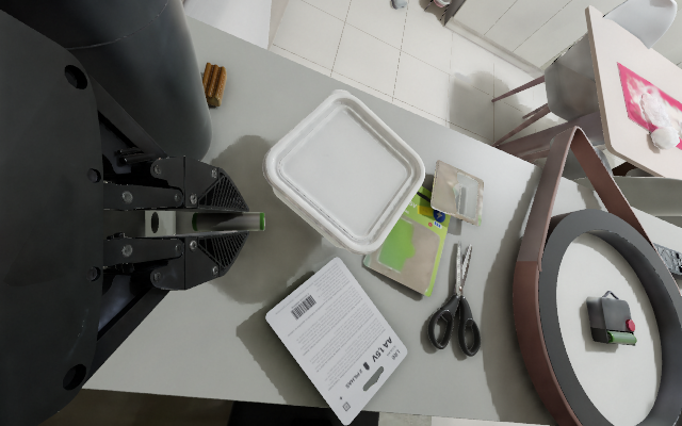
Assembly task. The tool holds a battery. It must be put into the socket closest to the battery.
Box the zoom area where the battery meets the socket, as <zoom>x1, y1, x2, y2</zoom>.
<zoom>140, 150, 280, 290</zoom>
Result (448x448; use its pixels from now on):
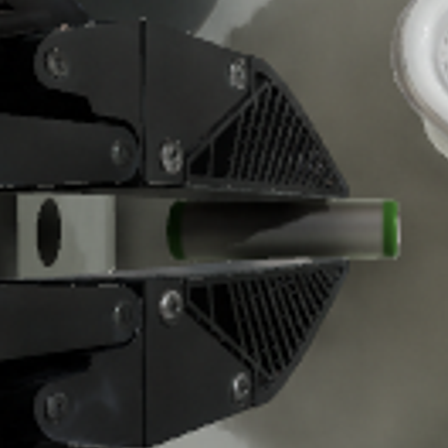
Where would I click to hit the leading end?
(169, 230)
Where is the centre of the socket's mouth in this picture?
(49, 232)
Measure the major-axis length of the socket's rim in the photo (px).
70 px
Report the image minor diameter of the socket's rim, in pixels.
25 px
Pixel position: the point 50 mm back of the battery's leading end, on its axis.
(397, 228)
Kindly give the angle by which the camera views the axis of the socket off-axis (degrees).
73°
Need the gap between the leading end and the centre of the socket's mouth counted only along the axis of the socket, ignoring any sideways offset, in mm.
21.7 mm
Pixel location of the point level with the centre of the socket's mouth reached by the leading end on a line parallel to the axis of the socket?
(57, 231)
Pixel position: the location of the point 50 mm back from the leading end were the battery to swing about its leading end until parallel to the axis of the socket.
(397, 229)
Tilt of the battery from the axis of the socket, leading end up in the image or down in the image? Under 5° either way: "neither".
neither
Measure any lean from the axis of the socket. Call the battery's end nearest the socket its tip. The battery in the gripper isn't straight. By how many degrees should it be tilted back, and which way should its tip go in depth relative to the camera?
4°, tip toward the camera
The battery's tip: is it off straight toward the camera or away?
Away, by 4°.
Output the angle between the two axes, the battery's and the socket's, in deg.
4°
